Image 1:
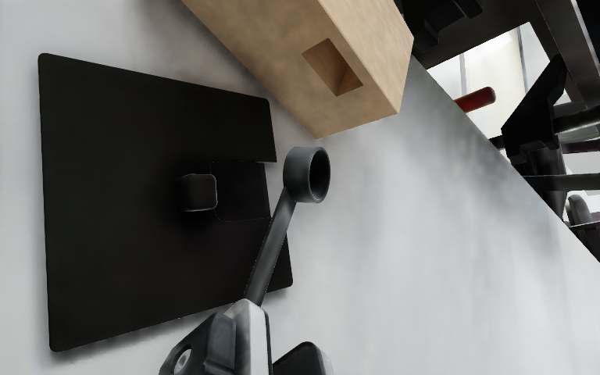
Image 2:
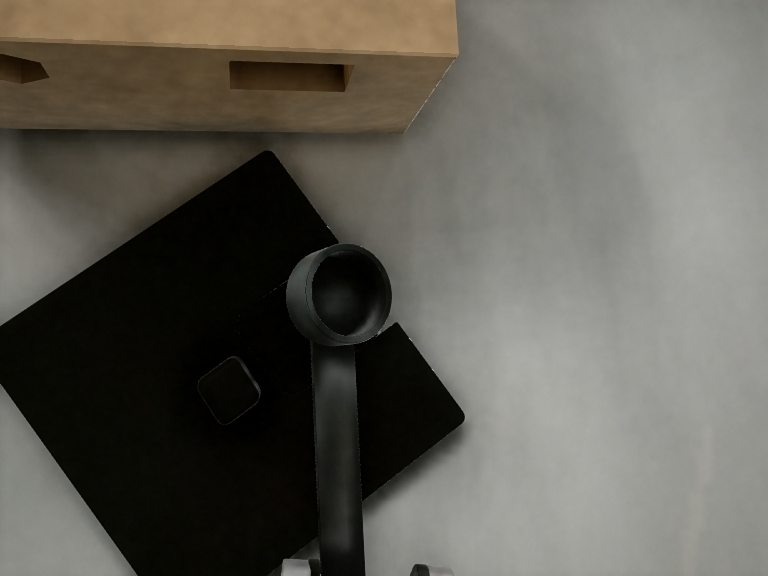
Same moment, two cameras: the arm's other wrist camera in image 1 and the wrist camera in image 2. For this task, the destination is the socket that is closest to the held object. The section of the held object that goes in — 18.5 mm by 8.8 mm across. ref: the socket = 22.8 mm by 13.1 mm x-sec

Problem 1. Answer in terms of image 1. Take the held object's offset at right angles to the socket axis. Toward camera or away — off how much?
7.5 mm away from the camera.

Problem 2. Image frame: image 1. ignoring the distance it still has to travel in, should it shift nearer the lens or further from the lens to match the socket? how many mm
nearer the lens, 7.5 mm

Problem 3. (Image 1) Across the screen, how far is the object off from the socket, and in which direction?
4.0 mm to the right

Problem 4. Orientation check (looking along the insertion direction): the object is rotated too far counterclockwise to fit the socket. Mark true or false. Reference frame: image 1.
False

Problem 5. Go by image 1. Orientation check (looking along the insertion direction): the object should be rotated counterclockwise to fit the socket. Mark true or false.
True

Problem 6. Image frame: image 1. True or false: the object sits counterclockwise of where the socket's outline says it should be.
False.
